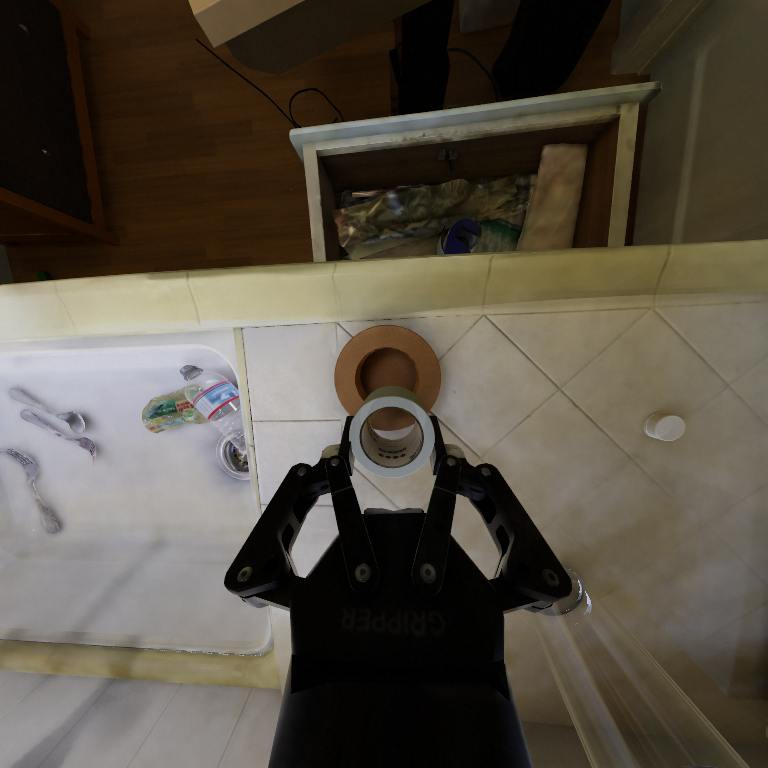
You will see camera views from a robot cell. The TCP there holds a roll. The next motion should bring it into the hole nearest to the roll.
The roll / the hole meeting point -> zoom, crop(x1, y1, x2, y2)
crop(300, 290, 510, 500)
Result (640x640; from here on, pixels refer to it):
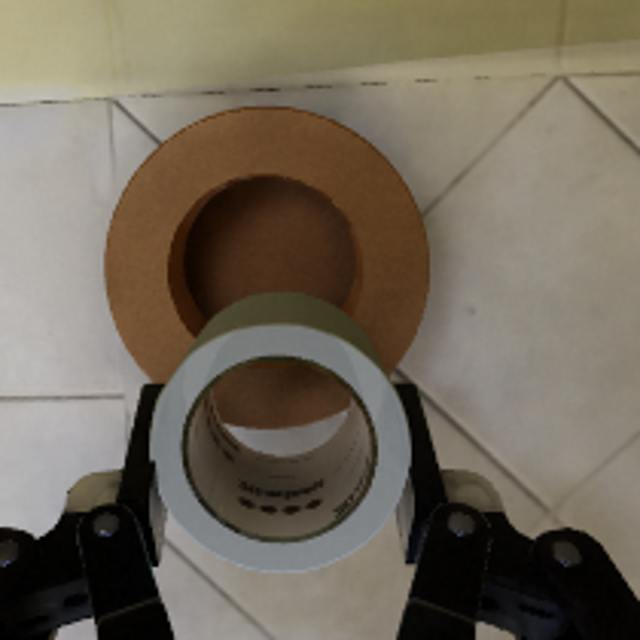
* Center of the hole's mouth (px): (264, 273)
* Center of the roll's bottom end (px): (282, 389)
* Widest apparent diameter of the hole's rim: 197 px
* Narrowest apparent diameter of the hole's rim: 193 px
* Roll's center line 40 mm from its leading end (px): (279, 439)
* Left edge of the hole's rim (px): (166, 272)
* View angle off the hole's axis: 8°
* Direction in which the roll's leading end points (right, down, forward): [0.05, -0.13, 0.99]
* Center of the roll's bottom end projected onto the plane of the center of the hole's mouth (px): (283, 378)
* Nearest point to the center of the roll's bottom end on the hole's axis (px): (262, 278)

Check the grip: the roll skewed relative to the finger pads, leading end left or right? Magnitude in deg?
Right, 2°

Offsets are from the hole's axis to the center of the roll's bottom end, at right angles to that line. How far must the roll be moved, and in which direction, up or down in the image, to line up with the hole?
31.9 mm up
